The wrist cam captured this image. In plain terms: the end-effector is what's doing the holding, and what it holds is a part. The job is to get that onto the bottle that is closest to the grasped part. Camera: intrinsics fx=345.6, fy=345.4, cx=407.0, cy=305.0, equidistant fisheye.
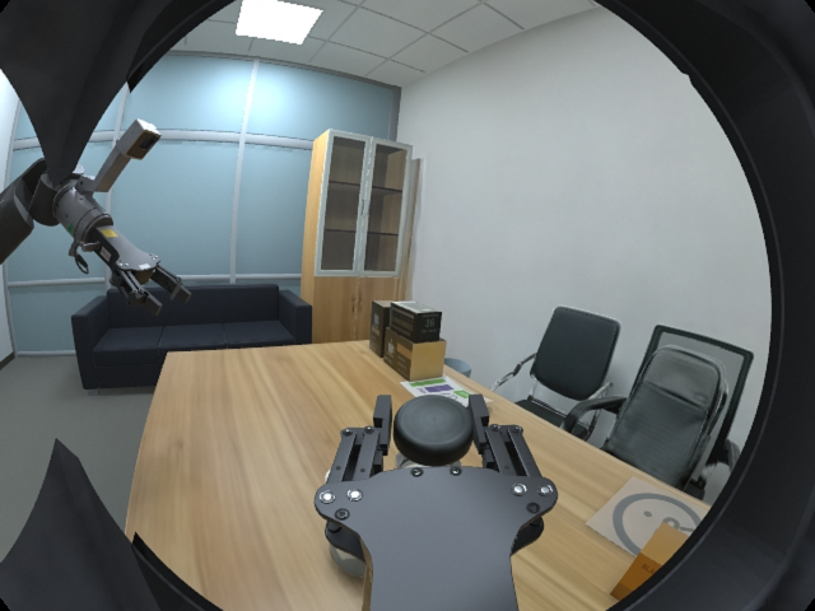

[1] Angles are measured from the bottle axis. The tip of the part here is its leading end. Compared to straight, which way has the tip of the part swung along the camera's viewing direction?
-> Away from the camera
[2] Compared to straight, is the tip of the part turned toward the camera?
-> No
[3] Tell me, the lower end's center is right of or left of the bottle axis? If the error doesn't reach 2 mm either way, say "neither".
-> neither
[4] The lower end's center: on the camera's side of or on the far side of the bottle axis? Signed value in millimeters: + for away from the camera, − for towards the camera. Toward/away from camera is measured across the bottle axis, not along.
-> 0.5
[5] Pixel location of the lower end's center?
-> (432, 435)
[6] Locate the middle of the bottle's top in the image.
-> (428, 460)
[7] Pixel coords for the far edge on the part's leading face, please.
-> (436, 408)
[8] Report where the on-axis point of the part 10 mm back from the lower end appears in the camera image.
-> (434, 422)
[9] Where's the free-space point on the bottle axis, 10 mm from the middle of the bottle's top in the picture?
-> (430, 445)
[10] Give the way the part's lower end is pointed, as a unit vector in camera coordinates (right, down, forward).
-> [-0.03, 0.88, 0.47]
